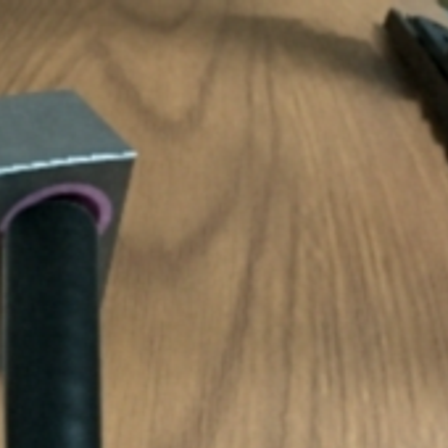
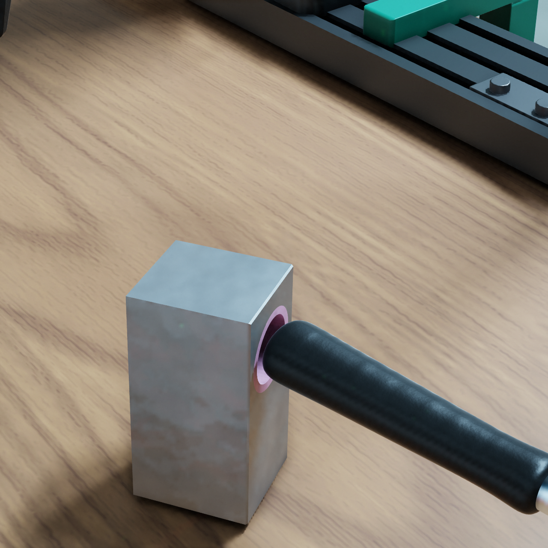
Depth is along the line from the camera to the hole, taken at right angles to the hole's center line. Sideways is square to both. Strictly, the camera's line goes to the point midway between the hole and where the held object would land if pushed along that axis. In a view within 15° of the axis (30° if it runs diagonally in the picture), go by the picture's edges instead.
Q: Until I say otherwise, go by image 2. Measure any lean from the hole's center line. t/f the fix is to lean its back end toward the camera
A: false
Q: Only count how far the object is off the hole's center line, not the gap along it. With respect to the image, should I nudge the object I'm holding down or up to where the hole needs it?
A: down
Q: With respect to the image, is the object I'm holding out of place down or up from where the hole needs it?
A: up
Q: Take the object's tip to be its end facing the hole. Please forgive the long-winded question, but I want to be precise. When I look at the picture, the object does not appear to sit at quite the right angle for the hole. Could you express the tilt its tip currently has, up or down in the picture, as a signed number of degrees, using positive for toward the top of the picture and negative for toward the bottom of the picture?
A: +13°
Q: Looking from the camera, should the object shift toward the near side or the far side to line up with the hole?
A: Far side
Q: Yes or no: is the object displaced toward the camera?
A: Yes
